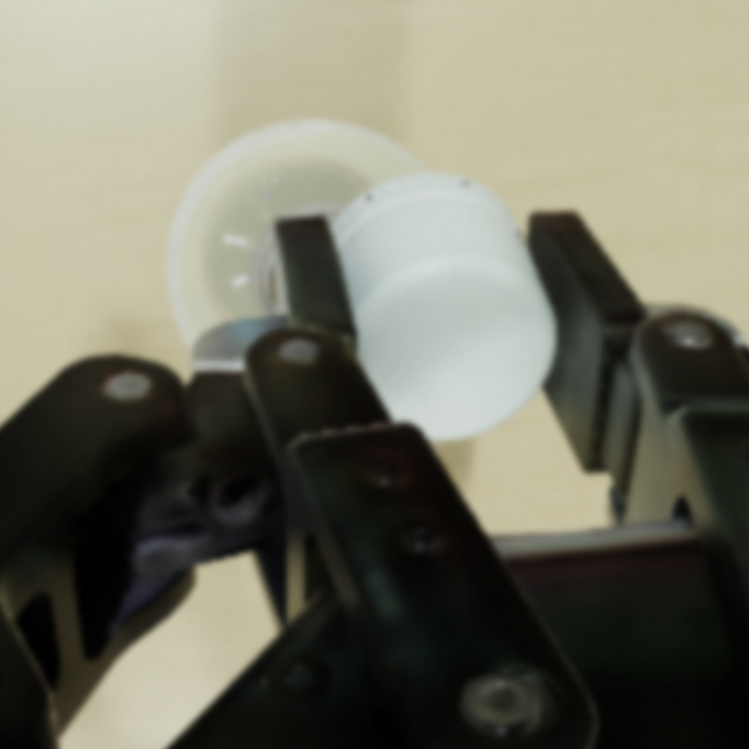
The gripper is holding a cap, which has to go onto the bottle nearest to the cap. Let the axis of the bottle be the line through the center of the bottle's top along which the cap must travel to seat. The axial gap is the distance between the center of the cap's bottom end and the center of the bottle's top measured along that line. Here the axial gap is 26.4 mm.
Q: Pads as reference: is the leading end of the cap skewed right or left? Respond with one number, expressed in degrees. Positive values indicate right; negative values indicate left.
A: 0
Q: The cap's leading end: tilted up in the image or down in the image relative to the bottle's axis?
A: Up
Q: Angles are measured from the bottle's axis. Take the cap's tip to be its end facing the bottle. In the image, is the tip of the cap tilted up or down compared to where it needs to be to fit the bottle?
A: up
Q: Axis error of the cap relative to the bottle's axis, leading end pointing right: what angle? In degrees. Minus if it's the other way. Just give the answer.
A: -3
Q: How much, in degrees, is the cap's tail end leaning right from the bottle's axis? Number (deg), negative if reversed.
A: 3
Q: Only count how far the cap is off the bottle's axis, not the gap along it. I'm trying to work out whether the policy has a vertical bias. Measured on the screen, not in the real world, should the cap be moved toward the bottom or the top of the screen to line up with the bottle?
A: Bottom
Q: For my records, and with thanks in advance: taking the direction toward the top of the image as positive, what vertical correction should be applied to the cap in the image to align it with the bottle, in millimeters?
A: -4.1 mm
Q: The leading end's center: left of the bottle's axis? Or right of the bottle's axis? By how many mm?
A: 11.4 mm right
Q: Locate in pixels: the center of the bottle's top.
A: (332, 284)
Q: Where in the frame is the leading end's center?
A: (419, 266)
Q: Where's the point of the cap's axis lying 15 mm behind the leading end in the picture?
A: (437, 319)
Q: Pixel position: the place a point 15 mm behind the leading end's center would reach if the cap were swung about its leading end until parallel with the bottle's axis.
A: (433, 271)
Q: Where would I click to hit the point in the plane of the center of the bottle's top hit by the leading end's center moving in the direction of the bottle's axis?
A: (398, 260)
